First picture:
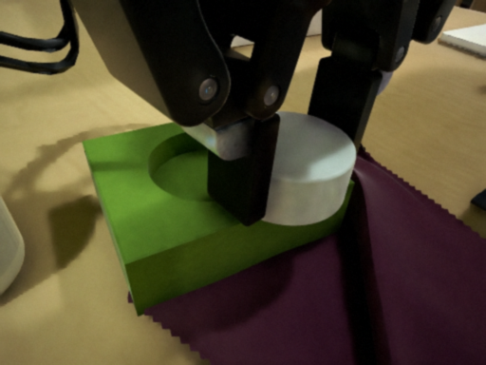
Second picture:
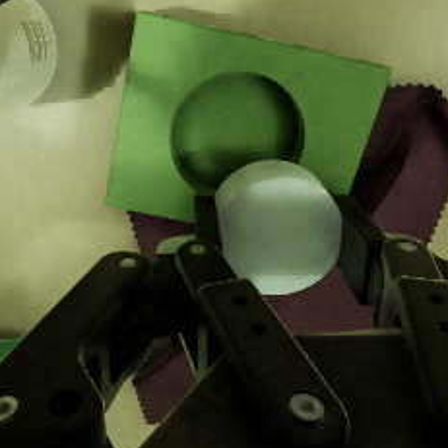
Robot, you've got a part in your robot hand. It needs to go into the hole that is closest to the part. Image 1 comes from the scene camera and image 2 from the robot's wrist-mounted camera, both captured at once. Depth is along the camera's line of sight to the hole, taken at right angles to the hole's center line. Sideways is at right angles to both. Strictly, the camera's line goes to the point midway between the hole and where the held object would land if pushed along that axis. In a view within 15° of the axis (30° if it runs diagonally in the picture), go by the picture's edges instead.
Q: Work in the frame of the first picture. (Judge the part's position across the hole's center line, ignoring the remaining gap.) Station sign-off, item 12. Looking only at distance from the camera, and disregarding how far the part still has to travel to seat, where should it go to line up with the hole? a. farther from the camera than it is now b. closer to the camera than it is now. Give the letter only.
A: a

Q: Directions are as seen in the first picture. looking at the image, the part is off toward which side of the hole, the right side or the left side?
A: the right side

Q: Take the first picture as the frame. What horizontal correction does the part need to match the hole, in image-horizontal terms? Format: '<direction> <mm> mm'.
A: left 29 mm
